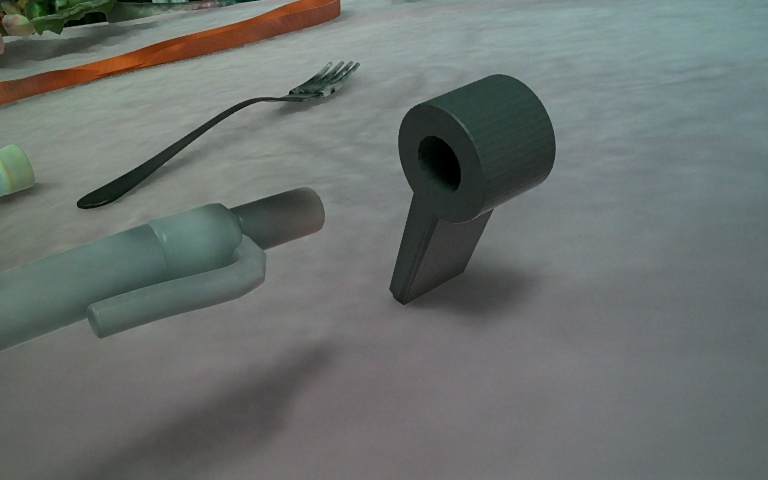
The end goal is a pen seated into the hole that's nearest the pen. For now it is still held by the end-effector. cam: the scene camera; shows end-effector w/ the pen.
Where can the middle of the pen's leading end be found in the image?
(314, 207)
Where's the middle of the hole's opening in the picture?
(438, 165)
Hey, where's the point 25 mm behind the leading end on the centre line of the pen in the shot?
(215, 242)
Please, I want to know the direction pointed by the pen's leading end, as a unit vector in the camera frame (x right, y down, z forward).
[0.77, -0.31, 0.56]
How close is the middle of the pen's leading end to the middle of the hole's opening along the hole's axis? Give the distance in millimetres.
33 mm
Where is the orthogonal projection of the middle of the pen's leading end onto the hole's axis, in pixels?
(328, 215)
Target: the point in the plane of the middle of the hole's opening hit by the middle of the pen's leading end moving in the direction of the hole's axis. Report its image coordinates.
(424, 158)
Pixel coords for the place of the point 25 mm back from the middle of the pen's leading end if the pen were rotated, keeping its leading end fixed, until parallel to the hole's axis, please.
(216, 251)
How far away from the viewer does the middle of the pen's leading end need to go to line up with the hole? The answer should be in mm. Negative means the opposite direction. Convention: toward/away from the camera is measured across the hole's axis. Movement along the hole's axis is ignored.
-4
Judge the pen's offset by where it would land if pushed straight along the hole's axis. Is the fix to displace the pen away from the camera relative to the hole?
No
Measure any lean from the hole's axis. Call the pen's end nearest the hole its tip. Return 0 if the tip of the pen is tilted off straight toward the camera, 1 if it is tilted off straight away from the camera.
1
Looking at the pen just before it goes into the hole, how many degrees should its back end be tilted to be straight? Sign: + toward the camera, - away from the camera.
-2°
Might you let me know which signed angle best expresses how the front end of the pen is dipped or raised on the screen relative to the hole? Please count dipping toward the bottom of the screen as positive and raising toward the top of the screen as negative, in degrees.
+4°
